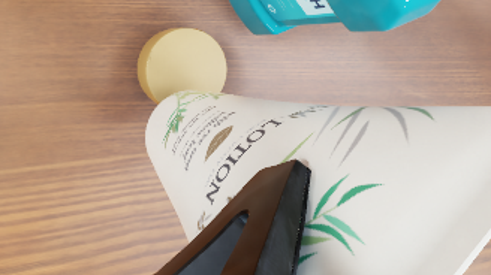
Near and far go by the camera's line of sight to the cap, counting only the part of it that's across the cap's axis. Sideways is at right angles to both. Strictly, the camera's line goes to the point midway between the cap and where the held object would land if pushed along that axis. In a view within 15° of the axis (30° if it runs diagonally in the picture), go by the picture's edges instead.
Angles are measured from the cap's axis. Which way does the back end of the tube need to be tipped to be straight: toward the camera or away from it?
The back end needs to be tipped away from the camera.

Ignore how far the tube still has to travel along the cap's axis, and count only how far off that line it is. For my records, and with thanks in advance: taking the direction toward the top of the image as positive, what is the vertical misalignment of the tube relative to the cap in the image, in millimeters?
-31.9 mm

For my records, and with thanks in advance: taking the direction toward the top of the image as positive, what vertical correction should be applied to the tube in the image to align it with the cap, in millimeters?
+31.9 mm

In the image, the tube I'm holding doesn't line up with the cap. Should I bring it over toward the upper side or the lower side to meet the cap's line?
upper
